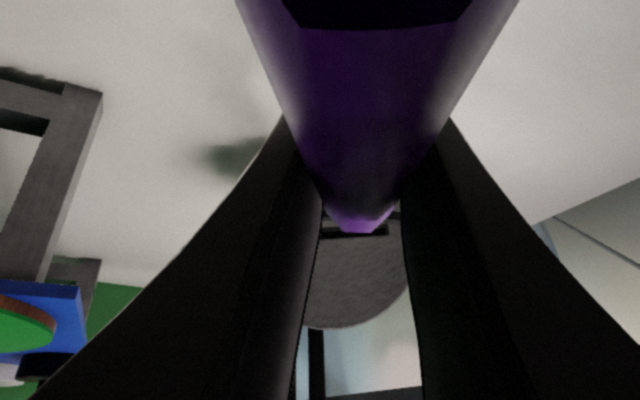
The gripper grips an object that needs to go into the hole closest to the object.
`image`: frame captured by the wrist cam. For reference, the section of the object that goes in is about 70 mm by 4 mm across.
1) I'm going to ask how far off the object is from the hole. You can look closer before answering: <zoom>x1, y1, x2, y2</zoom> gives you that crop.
<zoom>160, 0, 550, 390</zoom>
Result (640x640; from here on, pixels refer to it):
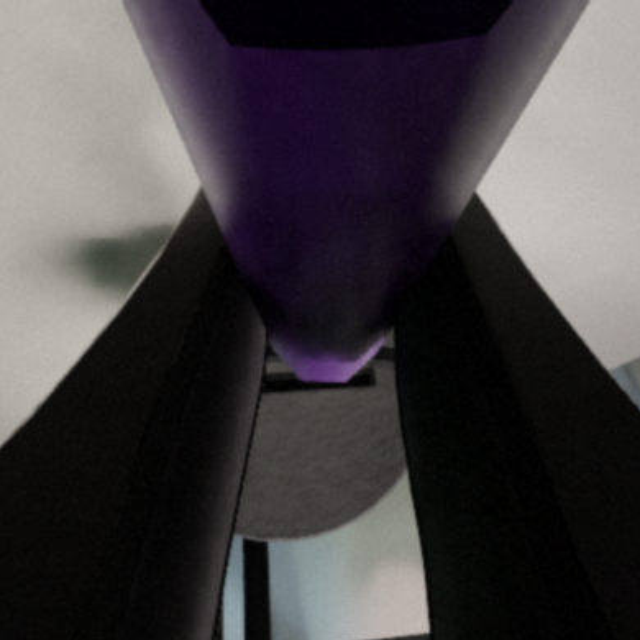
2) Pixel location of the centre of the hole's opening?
[276, 382]
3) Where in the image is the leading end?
[320, 383]
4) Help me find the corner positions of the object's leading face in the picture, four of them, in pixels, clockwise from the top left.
[227, 374], [417, 382], [417, 393], [226, 385]
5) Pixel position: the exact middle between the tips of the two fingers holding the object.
[328, 273]
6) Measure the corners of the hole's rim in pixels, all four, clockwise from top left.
[179, 379], [374, 366], [376, 385], [179, 398]
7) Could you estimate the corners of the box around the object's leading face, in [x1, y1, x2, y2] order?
[226, 374, 417, 393]
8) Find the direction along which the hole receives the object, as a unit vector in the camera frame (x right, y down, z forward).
[0.07, 0.28, 0.96]
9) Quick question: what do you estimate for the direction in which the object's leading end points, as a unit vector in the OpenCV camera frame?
[0.09, 0.20, 0.98]
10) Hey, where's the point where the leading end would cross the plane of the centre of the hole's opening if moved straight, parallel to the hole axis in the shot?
[320, 385]
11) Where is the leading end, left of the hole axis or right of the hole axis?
right
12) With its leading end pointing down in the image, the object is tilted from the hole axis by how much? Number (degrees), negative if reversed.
-4.7
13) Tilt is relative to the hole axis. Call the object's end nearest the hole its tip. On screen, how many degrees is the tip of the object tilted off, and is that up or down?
4.7°, up
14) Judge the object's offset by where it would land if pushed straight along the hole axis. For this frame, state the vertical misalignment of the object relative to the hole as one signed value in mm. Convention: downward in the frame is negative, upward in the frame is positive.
-1 mm
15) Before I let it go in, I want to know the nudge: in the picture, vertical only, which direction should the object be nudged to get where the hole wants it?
Up
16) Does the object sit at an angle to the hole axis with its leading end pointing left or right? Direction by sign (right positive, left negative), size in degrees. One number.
+1.0
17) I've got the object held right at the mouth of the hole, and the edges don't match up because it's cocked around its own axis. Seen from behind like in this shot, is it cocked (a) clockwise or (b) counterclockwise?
a
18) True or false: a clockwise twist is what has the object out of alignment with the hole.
True
